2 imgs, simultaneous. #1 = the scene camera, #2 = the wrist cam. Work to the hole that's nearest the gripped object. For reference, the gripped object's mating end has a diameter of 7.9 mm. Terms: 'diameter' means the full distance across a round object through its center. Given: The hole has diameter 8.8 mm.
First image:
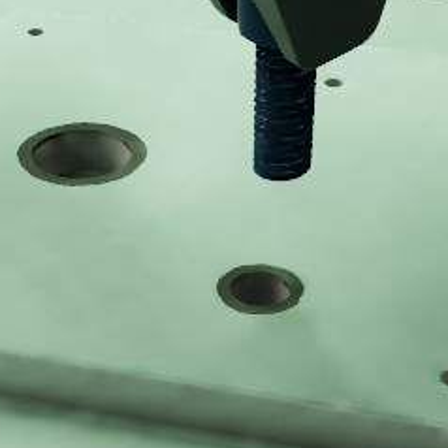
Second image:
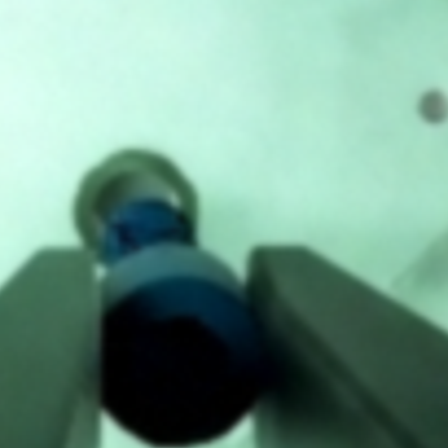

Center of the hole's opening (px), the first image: [259, 288]
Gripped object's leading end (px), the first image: [282, 166]
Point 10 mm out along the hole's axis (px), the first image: [264, 229]
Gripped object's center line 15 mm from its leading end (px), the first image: [286, 63]
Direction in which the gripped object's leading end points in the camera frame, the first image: [0.07, 0.70, 0.71]
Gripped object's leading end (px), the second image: [148, 240]
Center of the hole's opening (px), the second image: [136, 214]
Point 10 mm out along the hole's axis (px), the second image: [141, 238]
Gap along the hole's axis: 19 mm
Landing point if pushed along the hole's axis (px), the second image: [137, 193]
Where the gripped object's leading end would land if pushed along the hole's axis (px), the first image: [271, 284]
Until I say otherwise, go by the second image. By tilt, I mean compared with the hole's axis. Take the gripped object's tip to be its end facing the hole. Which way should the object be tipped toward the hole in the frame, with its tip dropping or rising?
dropping
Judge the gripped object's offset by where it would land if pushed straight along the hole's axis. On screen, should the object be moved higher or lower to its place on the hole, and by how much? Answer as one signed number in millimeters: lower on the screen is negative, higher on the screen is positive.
-2 mm
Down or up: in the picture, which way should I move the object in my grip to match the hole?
down
